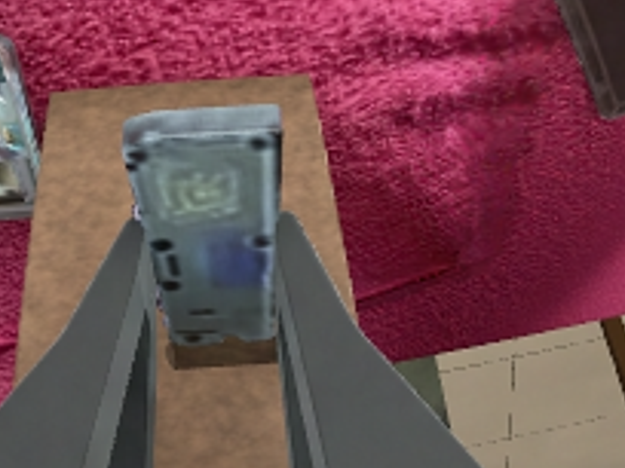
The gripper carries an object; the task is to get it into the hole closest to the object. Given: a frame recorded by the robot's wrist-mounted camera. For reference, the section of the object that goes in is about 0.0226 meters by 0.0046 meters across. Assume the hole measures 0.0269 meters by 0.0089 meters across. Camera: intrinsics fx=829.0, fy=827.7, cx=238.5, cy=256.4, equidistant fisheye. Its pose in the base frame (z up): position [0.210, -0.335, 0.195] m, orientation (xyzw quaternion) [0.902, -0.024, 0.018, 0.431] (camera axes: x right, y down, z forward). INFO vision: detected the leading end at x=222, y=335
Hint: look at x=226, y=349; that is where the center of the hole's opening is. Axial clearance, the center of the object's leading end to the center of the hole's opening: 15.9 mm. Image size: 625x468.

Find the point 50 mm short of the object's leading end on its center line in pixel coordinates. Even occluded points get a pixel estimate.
x=204, y=190
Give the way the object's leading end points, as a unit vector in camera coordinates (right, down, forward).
[0.04, 0.51, 0.86]
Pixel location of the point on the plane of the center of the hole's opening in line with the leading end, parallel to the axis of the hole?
x=225, y=375
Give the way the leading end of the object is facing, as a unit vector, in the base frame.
[0.01, -0.99, -0.14]
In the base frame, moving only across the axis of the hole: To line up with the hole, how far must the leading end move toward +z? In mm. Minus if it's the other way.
-6.8
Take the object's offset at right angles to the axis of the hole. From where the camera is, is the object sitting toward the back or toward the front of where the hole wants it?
front
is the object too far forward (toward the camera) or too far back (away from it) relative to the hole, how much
too far forward, 6.8 mm
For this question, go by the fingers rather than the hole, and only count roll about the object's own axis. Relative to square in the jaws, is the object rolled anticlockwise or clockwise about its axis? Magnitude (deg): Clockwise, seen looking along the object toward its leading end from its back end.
0°
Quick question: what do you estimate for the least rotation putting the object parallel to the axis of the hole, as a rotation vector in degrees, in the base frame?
[-8, 0, -1]
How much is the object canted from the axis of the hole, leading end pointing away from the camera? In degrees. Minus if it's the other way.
8
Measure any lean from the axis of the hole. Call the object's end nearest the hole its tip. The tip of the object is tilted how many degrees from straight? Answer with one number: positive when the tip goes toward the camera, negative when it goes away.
-8°
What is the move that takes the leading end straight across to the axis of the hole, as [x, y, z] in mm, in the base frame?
[0.4, 0.0, -6.8]
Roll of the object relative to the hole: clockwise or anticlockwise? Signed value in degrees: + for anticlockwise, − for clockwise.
-2
